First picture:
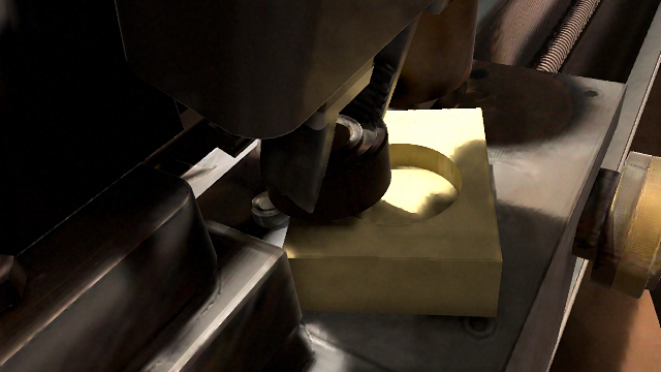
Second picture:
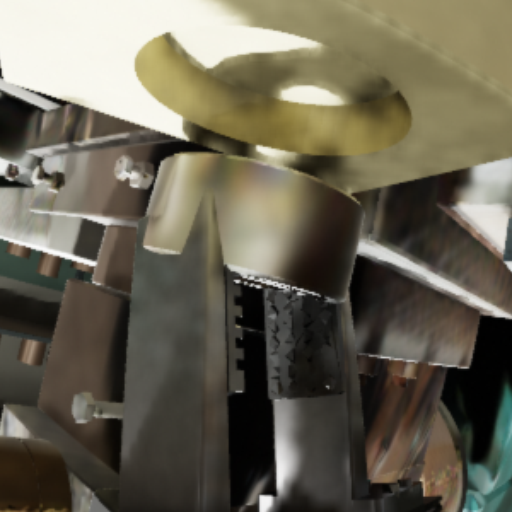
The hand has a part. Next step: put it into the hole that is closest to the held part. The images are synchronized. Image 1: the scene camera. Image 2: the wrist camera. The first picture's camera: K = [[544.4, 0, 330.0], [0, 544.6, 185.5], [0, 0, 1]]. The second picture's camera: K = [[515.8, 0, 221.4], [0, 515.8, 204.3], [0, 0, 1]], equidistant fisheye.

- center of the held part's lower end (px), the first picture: (329, 181)
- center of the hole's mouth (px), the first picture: (395, 180)
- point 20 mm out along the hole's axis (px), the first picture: (393, 141)
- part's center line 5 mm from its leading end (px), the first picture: (327, 171)
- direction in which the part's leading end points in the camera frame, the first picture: [0.13, 0.77, 0.62]
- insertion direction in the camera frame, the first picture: [0.12, 0.77, 0.63]
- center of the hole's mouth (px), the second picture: (270, 103)
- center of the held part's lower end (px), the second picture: (262, 189)
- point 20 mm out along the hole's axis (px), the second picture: (246, 203)
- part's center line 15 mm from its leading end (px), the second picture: (247, 250)
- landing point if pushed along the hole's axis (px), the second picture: (271, 150)
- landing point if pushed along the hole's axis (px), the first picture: (332, 200)

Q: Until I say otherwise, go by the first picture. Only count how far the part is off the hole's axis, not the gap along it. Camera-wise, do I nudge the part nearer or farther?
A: farther

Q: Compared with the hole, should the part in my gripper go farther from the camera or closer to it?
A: It should go farther from the camera.

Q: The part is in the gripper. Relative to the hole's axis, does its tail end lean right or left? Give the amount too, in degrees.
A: 1° left
